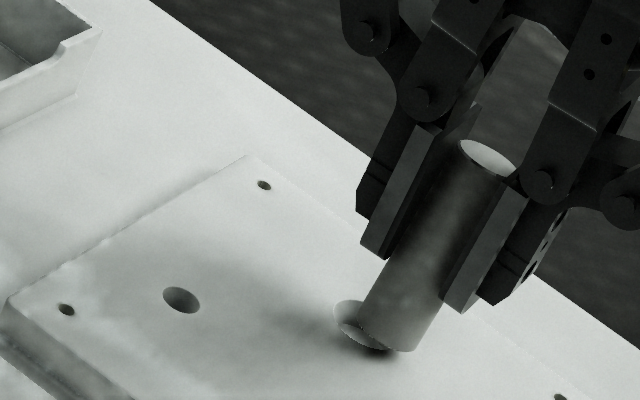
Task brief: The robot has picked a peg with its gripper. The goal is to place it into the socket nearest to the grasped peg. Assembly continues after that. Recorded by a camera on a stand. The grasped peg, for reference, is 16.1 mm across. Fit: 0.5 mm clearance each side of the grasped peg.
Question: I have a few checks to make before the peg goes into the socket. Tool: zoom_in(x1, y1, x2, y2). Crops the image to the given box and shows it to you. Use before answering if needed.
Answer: zoom_in(190, 80, 510, 400)
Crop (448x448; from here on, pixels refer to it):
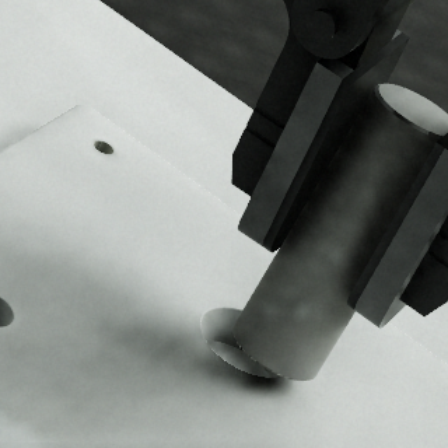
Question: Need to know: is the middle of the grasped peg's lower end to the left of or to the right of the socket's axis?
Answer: Right
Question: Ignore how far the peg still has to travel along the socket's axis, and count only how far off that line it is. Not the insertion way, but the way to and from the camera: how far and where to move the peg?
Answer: 5.3 mm farther from the camera
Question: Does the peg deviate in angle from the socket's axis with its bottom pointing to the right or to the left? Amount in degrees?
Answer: 1° left
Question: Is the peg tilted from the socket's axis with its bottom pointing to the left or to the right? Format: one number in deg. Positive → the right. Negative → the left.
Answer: -1
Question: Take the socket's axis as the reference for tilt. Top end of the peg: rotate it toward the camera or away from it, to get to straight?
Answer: Toward
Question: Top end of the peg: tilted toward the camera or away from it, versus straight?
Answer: Away
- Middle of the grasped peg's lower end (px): [273, 353]
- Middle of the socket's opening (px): [247, 341]
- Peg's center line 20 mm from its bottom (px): [331, 256]
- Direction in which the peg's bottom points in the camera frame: [-0.47, 0.81, 0.34]
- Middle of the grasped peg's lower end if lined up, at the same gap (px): [257, 324]
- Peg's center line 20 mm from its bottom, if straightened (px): [325, 263]
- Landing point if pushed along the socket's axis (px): [263, 370]
